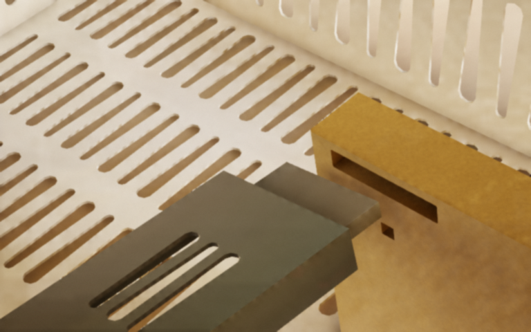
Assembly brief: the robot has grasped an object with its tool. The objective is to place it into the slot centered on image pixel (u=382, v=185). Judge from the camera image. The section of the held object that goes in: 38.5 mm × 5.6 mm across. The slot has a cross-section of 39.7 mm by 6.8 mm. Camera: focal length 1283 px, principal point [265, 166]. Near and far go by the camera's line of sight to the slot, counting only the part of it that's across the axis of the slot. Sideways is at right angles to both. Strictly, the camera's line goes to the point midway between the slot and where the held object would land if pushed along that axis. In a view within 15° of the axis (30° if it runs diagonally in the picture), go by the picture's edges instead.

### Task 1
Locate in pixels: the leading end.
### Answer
[332, 188]

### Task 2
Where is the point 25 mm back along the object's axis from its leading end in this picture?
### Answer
[268, 234]

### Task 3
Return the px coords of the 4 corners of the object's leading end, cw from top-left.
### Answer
[285, 161], [378, 201], [381, 218], [289, 176]

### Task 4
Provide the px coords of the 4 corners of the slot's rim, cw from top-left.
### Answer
[330, 149], [436, 206], [438, 224], [332, 166]

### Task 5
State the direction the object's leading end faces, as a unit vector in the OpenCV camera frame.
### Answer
[0.73, -0.49, 0.48]

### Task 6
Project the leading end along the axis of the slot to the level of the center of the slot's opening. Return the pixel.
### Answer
[352, 172]

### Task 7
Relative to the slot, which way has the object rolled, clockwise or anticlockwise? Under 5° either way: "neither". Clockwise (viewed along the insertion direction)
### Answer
anticlockwise

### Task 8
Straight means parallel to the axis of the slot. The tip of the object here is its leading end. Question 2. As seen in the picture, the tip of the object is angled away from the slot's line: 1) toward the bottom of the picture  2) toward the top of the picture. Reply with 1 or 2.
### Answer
1

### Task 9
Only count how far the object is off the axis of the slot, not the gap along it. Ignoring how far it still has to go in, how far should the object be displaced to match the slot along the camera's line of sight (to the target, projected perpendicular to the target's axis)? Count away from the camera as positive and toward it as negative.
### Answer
-8.5 mm

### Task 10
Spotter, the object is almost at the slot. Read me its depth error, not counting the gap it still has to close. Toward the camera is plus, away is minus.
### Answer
-8.5 mm
